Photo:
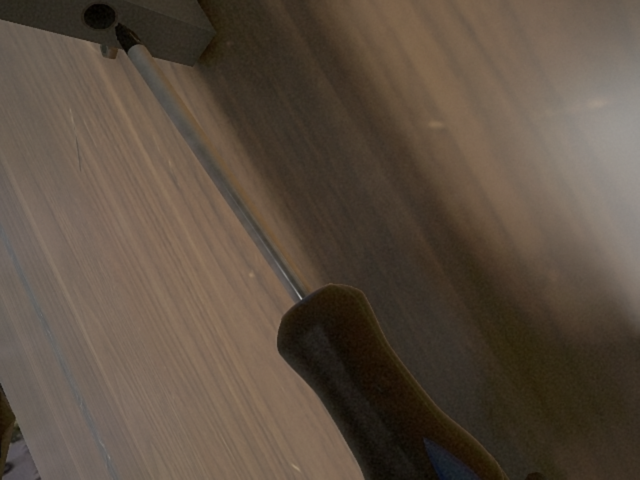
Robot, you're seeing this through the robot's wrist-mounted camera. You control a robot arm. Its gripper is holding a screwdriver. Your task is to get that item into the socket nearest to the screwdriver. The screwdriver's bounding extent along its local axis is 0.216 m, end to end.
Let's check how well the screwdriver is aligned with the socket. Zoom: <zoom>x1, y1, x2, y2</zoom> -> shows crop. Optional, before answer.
<zoom>60, 0, 180, 120</zoom>
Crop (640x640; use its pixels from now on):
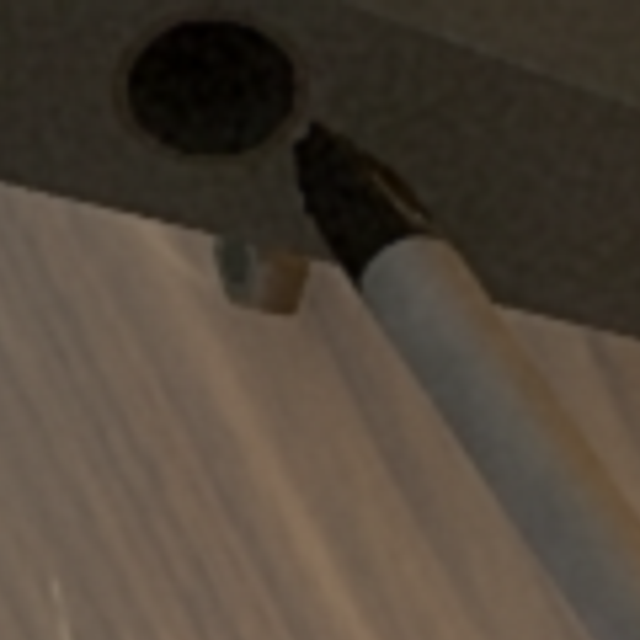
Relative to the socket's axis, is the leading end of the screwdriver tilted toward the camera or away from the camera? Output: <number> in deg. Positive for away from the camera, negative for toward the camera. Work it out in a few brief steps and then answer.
If it were straight, the screwdriver would be seen about 46° from end-on
It's seen about 46° from end-on
Its rear end leans 46 - 46 = 0°
Answer: 0
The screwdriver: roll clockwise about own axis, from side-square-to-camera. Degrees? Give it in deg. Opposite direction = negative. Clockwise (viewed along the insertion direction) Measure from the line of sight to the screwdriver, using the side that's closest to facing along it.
-24
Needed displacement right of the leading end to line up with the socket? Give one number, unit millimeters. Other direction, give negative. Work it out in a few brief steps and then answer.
Leading end at x=316, y=140, socket at x=213, y=90
Gap along the axis ≈ 5.8 mm
Pushed straight in, it lands at x=274, y=64
Its miss has a component of 66.4 px right
Scale that way ≈ 17.63 px/mm
Offset = 66.4 / 17.63 = 3.8 mm
Answer: -3.8
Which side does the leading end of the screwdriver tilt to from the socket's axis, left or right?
Left
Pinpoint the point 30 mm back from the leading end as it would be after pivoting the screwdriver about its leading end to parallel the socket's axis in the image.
x=550, y=552
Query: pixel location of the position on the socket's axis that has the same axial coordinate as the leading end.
x=255, y=166
